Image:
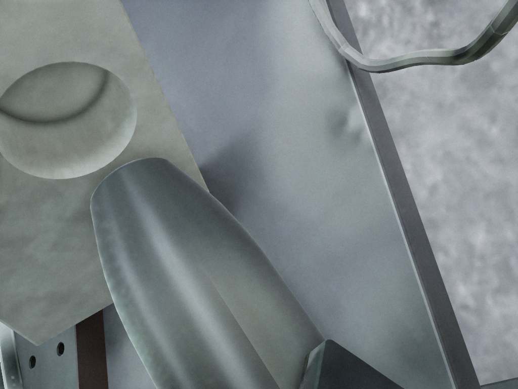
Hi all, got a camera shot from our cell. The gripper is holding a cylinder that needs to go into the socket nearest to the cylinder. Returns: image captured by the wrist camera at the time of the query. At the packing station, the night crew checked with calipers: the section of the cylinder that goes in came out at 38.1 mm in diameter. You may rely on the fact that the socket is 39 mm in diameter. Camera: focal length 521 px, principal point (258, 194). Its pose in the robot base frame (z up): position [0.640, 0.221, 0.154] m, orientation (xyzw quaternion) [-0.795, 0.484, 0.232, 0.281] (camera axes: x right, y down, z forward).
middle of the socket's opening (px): (69, 124)
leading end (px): (131, 185)
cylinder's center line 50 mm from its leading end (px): (227, 339)
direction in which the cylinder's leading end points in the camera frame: [-0.55, -0.75, 0.36]
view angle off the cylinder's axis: 60°
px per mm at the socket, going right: 3.7
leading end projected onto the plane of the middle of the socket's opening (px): (109, 142)
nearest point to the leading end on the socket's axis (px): (88, 169)
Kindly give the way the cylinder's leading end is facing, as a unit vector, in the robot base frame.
[0.41, 0.88, 0.25]
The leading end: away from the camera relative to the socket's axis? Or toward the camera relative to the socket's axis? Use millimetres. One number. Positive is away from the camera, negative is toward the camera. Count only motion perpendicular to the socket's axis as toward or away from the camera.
11.1
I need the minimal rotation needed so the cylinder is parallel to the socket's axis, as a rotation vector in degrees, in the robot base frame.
[-14, 5, 6]
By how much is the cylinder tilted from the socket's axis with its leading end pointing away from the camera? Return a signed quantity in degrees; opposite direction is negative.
-15
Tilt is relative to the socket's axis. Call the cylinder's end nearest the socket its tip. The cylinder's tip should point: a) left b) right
b
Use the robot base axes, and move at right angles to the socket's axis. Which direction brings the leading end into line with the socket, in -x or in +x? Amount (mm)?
+x, 0.8 mm
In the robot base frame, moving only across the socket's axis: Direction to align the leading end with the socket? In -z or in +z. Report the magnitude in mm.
+z, 13.8 mm
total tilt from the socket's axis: 16°
